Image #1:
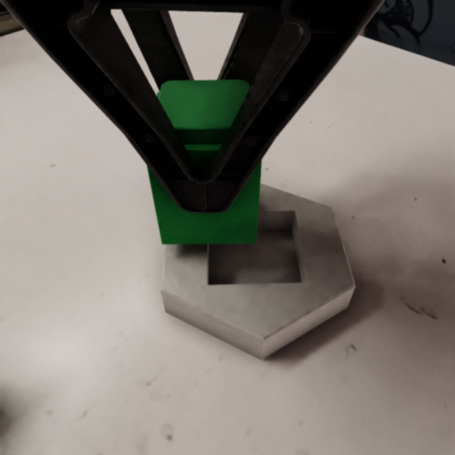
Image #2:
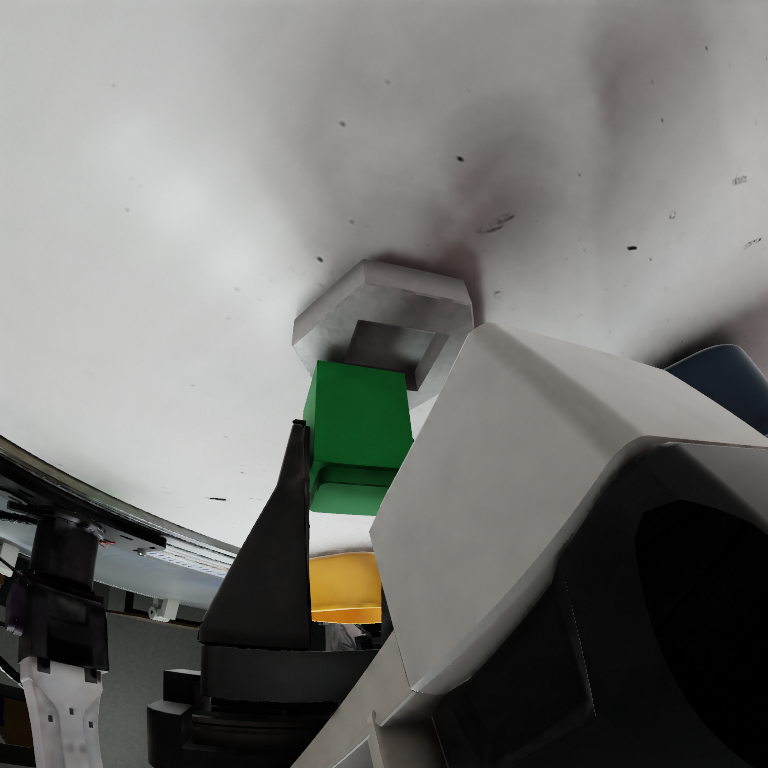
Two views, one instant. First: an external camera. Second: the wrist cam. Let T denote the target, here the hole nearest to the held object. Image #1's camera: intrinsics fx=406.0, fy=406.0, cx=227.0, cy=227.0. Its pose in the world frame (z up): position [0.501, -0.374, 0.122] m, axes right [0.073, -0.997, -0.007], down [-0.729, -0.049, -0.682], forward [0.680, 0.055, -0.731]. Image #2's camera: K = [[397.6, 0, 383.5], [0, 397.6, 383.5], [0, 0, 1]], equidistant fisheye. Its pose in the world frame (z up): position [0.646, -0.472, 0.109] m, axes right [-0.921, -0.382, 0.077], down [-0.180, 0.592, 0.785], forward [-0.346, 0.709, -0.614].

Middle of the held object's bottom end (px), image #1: (210, 211)
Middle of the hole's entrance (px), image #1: (254, 244)
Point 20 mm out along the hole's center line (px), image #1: (257, 203)
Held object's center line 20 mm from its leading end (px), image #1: (207, 167)
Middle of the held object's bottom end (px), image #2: (350, 393)
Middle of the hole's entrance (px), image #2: (391, 359)
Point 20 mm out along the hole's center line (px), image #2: (396, 404)
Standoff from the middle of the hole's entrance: 6 mm
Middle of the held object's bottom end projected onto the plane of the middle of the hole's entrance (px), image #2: (350, 381)
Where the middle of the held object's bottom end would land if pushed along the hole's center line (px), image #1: (210, 222)
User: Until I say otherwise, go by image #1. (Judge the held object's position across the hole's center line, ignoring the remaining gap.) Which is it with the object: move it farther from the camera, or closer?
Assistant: Move it closer to the camera, 11 mm.
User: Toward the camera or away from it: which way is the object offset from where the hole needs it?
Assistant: Away
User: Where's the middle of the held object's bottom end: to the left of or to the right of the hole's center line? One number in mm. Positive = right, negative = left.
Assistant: -16
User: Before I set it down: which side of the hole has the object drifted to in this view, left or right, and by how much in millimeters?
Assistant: Left, 16 millimeters
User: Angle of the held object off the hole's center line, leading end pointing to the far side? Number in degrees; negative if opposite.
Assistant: 0
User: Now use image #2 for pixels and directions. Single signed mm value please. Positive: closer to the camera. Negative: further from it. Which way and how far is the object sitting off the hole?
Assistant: -11
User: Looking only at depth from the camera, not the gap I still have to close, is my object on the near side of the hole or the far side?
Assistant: It's on the far side.
